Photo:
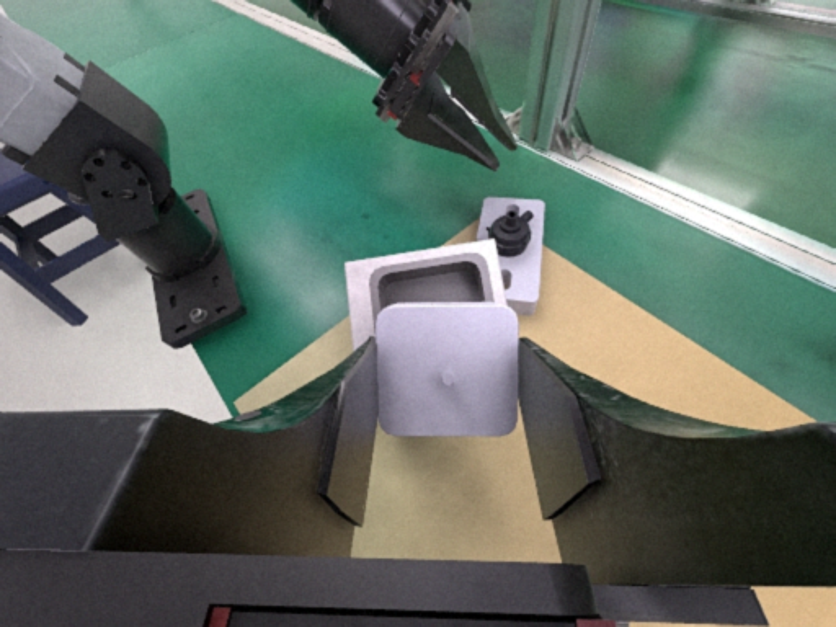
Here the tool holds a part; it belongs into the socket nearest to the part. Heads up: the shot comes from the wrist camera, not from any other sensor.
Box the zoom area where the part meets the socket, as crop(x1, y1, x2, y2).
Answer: crop(250, 170, 660, 580)
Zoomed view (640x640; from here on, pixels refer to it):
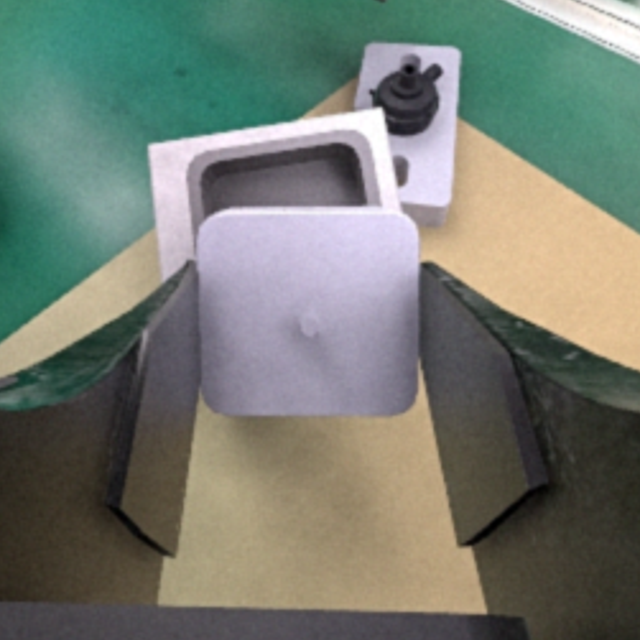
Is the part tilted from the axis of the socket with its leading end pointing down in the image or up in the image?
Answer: Up
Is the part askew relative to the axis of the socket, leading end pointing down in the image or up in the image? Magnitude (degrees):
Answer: Up, 14.7 deg
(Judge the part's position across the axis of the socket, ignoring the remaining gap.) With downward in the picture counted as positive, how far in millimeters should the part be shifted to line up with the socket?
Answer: -25.3 mm
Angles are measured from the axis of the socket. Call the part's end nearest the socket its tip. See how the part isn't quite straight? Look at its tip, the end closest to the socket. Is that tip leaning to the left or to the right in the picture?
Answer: Left
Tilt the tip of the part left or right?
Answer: Right
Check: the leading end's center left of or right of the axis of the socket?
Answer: Right
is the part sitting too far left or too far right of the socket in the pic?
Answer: too far right
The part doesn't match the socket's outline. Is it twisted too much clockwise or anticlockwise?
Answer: clockwise
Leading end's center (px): (304, 297)
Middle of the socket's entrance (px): (287, 225)
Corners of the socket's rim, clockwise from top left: (197, 164), (356, 139), (383, 292), (215, 315)
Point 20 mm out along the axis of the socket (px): (284, 214)
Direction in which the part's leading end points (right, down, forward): [0.04, -0.08, 1.00]
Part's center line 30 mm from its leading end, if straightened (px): (303, 292)
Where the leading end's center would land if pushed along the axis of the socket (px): (305, 300)
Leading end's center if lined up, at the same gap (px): (283, 211)
